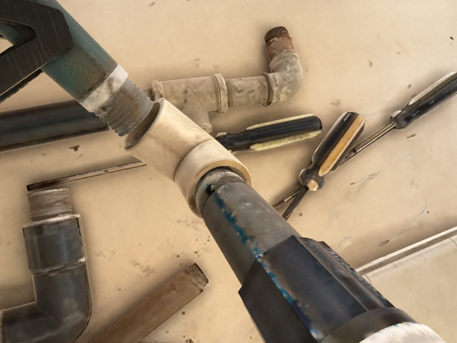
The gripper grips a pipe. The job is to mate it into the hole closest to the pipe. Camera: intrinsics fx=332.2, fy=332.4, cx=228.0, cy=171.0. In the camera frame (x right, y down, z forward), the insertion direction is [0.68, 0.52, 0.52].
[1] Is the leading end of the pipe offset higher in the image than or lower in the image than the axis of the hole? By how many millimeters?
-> 0.2 mm lower

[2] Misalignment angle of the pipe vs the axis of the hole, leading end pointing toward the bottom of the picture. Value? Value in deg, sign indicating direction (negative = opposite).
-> +8

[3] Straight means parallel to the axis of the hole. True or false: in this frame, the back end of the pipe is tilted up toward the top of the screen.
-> True
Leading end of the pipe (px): (136, 118)
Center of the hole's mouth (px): (143, 123)
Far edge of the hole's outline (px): (138, 119)
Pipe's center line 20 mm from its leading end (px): (97, 82)
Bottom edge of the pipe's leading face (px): (119, 136)
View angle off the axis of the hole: 75°
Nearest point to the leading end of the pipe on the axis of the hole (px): (136, 118)
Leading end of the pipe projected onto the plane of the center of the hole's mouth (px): (143, 123)
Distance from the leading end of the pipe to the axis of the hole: 0.2 mm
